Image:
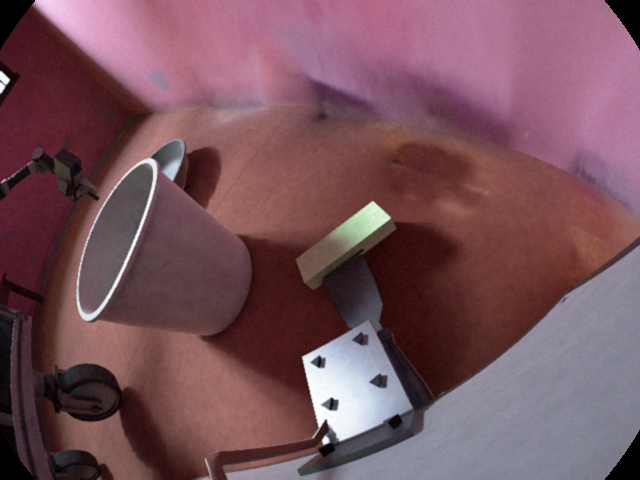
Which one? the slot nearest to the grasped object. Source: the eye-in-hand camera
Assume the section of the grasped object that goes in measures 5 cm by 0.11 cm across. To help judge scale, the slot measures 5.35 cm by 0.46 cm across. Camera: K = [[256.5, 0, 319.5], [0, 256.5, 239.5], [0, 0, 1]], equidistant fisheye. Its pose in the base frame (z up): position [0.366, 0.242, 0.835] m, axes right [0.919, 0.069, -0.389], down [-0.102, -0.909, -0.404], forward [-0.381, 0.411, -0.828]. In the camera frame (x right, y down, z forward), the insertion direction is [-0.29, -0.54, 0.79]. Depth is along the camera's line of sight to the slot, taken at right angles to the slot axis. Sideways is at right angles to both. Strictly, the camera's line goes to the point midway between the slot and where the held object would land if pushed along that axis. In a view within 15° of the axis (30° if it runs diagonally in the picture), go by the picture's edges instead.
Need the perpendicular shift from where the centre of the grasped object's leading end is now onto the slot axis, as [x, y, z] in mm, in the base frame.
[2.8, 1.0, -1.9]
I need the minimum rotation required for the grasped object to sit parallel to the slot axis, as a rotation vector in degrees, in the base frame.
[4, 3, 1]
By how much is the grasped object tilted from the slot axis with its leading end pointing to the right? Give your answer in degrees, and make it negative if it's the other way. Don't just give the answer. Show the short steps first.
Leading end at (341,268)
50 mm back along its center line: (358,301)
If it were straight, that would be at (361,303)
The difference has a component of 1.6 px to the left
At about 1.15 px/mm, that's 1.6 / 1.15 = 1.4 mm
Its back end leans asin(1.4 / 50) = 2° that way, so its leading end points to the right
Answer: 2
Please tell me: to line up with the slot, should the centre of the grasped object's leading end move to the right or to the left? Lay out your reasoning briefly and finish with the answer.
Leading end at (341,268), slot at (342,264)
Gap along the axis ≈ 4.8 mm
Pushed straight in, it lands at (339,265)
Its miss has a component of 3.0 px to the left
Scale that way ≈ 0.98 px/mm
Offset = 3.0 / 0.98 = 3.1 mm
Answer: right
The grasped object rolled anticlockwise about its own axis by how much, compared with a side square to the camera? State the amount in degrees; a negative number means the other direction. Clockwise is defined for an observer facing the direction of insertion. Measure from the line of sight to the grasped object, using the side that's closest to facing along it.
10
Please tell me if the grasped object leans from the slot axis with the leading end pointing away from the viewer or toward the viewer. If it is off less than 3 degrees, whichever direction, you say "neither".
away
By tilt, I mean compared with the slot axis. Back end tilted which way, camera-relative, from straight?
Toward the camera.
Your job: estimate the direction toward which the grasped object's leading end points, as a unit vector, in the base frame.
[-0.48, 0.77, -0.41]
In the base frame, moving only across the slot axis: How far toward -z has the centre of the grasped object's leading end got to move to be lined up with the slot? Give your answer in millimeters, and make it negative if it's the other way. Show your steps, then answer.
Move to the right ≈ 3.1 mm, along [0.85, 0.51, -0.11]
Move away from the viewer ≈ 1.6 mm, along [0.07, -0.34, -0.94]
z: 3.1 × -0.11 + 1.6 × -0.94 = -1.8 mm
Answer: 1.8
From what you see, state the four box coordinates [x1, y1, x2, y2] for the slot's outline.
[321, 247, 364, 280]
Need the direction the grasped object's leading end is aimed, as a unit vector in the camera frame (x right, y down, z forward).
[-0.23, -0.49, 0.84]
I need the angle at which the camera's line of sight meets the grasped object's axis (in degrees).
40 degrees
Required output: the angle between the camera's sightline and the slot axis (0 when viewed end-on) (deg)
45 degrees
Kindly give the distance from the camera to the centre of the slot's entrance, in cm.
26.4 cm
